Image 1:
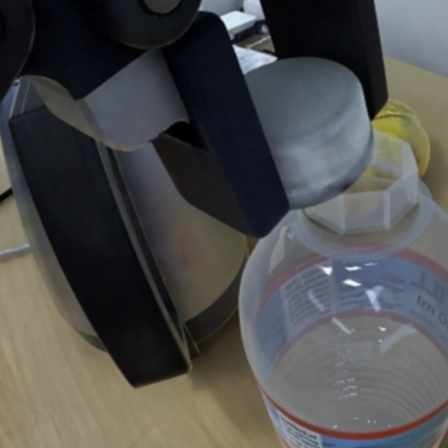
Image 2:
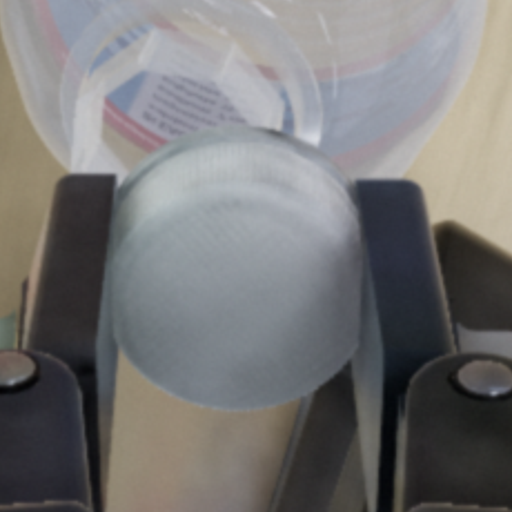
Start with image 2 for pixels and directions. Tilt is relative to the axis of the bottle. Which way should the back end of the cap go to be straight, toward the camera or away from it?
Away from the camera, by 4°.
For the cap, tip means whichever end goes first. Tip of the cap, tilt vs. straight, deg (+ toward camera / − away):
-4°
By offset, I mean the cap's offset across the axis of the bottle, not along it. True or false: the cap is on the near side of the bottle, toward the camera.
False
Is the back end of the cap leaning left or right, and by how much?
Right, 10°
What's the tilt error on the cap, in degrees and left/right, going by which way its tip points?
10° left
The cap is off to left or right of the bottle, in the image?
Right
